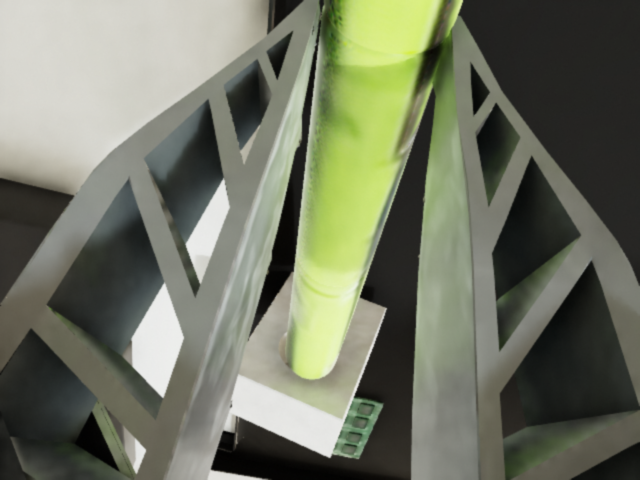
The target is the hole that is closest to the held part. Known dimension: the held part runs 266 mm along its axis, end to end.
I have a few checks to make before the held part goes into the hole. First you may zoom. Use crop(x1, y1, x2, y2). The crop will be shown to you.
crop(180, 180, 480, 480)
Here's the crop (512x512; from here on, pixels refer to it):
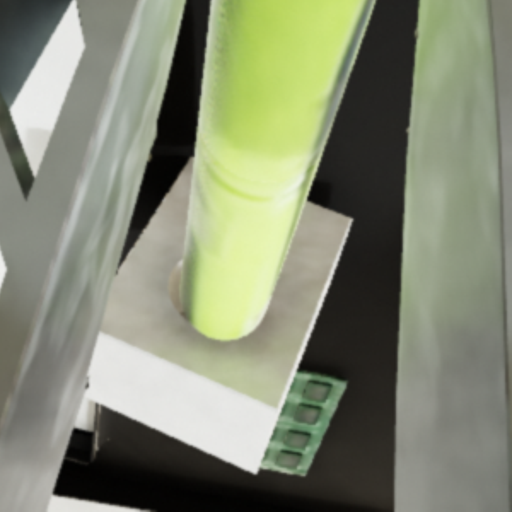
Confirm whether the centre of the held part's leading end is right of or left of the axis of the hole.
right
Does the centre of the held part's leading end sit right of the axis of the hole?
yes
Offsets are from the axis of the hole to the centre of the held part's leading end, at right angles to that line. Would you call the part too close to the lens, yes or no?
Yes
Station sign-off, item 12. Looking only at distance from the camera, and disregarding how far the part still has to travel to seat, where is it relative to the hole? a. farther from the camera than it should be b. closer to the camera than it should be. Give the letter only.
b
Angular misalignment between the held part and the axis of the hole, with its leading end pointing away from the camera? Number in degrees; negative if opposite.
15
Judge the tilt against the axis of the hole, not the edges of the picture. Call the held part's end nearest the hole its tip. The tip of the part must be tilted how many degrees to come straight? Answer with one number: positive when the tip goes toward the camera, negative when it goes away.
+15°
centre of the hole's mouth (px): [215, 289]
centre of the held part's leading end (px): [224, 299]
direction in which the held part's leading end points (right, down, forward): [-0.10, 0.55, 0.83]
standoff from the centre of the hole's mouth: 6.0 mm
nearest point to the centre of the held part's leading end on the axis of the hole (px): [219, 273]
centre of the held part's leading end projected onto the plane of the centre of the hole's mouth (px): [220, 315]
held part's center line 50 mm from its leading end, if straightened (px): [263, 131]
